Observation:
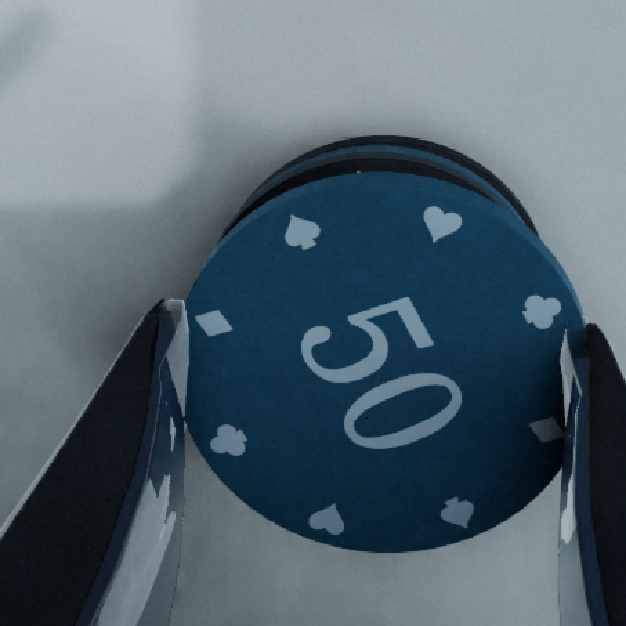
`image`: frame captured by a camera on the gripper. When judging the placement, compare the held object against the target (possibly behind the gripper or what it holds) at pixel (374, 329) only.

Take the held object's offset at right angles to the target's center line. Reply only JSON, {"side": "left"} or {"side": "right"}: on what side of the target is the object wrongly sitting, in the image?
{"side": "right"}
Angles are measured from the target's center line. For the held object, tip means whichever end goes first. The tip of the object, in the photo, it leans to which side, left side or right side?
right
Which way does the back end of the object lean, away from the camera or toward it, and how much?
Away from the camera, 5 degrees.
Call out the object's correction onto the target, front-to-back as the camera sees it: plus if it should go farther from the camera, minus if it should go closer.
+5.3 mm
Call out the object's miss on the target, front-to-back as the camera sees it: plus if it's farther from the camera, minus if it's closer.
-5.3 mm
